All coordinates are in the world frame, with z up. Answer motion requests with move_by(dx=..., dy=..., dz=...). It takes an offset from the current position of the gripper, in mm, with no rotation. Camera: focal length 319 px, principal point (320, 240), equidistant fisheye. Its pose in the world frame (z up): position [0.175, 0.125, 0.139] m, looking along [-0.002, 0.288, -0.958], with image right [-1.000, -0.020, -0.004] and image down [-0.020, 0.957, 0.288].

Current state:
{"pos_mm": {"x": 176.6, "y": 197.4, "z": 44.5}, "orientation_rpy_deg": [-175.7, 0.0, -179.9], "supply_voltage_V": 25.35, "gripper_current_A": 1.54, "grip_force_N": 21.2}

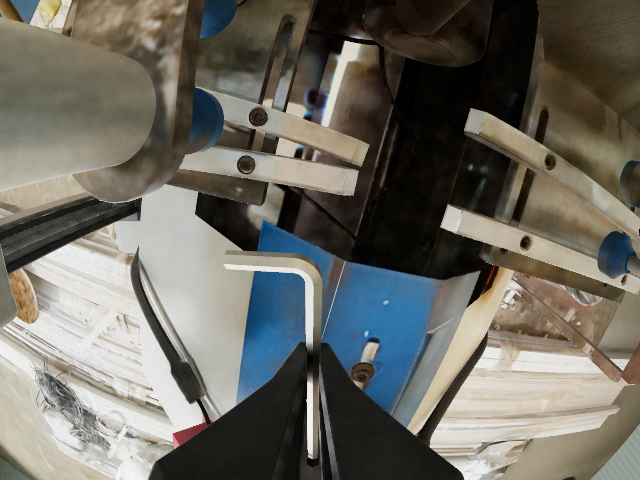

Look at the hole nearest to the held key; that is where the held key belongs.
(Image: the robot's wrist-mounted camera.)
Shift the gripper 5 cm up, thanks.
move_by(dx=0.0, dy=0.0, dz=50.0)

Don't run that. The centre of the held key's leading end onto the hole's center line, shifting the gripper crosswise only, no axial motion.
move_by(dx=0.0, dy=0.0, dz=3.4)

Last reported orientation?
[-175.7, 0.0, -179.9]
